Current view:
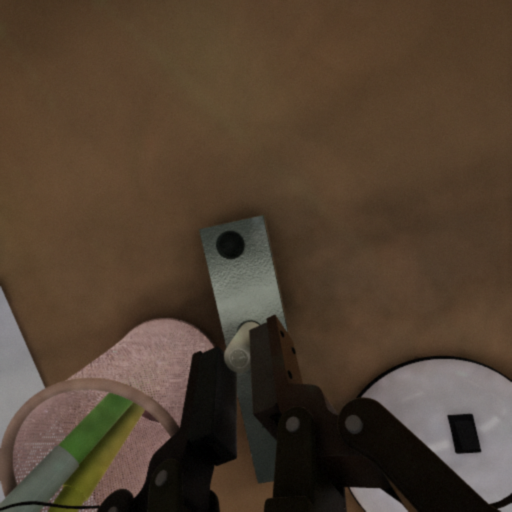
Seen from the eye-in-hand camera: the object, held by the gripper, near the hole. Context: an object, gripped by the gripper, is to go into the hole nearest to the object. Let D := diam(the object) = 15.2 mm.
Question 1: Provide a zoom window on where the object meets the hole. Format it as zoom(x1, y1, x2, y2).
zoom(190, 270, 300, 380)
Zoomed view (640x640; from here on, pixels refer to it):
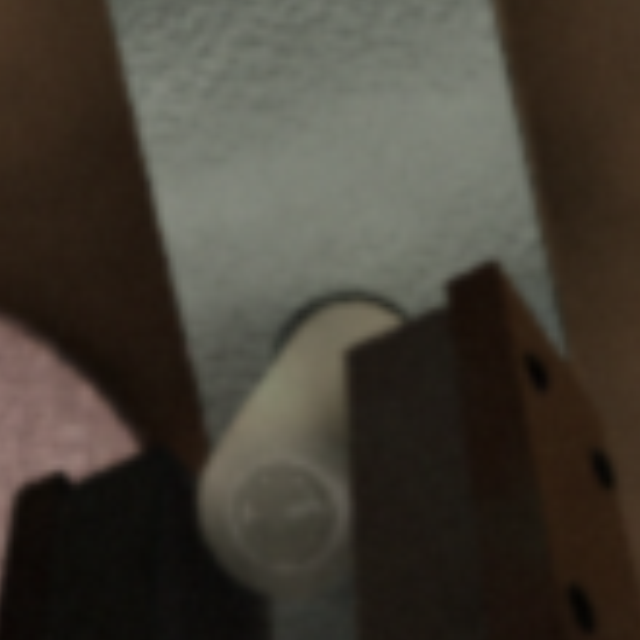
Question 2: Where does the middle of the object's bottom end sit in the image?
(357, 373)
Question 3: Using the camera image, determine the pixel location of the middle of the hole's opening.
(350, 371)
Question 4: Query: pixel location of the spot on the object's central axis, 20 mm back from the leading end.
(323, 437)
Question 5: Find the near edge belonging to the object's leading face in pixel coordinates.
(371, 302)
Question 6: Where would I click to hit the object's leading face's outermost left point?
(286, 355)
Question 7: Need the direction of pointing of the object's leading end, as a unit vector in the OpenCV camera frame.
[0.14, -0.04, 0.99]
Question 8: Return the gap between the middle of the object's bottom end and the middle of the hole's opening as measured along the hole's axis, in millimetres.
9 mm
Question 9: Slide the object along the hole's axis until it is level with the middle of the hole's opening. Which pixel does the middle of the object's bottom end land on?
(362, 344)
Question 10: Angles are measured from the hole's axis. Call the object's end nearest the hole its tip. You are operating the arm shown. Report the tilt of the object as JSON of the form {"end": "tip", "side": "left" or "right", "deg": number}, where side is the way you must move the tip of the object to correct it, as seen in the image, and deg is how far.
{"end": "tip", "side": "left", "deg": 5}
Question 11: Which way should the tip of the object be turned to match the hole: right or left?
Left
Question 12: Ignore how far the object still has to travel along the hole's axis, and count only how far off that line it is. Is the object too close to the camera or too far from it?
Too close
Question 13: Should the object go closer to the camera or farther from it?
Farther
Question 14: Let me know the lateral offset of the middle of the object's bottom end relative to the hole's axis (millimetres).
3 mm
